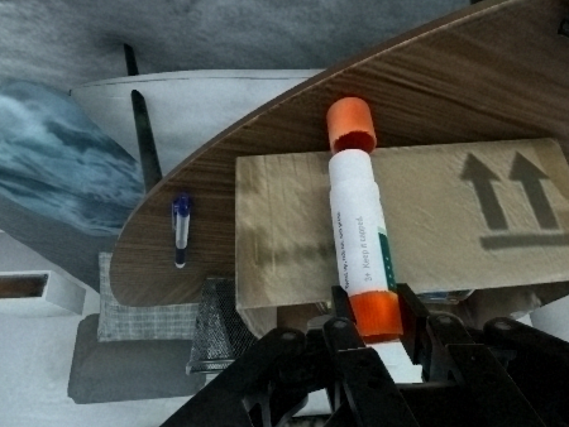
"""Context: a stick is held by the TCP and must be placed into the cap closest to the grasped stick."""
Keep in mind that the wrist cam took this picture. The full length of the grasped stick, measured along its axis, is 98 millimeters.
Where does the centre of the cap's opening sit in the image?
(353,146)
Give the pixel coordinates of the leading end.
(349,163)
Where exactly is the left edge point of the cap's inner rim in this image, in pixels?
(333,151)
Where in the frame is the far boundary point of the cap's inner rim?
(355,159)
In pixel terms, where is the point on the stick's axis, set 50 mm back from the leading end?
(361,243)
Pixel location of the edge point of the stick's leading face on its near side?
(346,149)
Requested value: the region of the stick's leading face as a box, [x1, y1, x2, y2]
[328, 149, 370, 176]
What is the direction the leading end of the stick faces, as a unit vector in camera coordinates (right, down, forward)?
[-0.09, -0.92, 0.38]
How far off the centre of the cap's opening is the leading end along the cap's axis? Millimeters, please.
11.6 mm
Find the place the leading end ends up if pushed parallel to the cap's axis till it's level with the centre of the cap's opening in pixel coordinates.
(346,146)
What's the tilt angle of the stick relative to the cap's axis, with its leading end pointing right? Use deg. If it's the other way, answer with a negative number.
1
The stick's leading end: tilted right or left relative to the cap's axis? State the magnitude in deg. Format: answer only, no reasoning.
right, 1 deg
